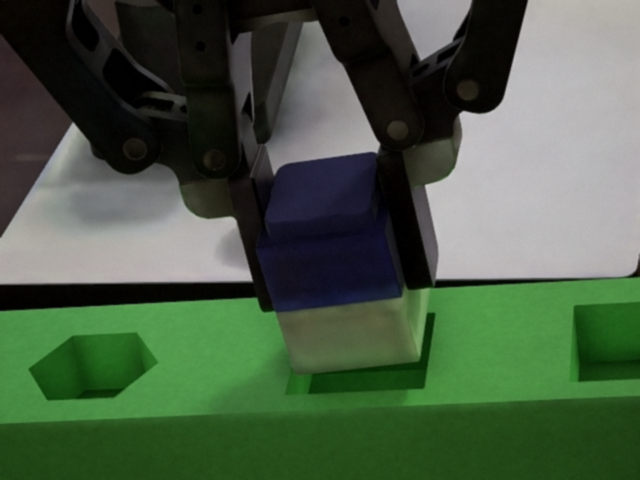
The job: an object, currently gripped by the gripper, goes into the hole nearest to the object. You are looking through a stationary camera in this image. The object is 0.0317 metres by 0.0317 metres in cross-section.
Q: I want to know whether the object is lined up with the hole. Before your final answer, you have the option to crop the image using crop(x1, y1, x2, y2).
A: crop(190, 110, 560, 480)
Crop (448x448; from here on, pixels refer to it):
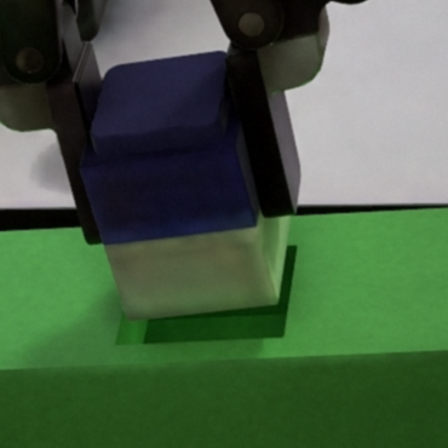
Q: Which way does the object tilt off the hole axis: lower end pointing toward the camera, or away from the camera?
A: Away
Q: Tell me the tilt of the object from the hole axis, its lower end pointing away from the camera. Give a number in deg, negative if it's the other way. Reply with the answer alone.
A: 3
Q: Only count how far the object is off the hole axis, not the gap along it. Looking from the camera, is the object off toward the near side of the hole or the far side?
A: Far side
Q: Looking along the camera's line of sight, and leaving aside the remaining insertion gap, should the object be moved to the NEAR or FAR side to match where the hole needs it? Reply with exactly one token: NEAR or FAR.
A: NEAR
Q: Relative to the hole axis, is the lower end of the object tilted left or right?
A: Right
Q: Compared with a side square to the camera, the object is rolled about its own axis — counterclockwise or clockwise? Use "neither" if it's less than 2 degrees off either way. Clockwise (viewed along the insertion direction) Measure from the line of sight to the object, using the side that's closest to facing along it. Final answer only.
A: Clockwise
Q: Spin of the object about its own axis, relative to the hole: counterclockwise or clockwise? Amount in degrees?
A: Clockwise, 1 degree
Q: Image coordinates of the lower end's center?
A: (211, 266)
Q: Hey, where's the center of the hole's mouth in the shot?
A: (207, 294)
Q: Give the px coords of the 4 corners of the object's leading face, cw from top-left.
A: (147, 229), (292, 212), (278, 305), (127, 322)
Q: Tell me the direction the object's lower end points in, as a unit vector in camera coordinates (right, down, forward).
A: [0.24, 0.81, 0.54]
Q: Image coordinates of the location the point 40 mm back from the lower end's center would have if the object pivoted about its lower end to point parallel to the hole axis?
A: (185, 98)
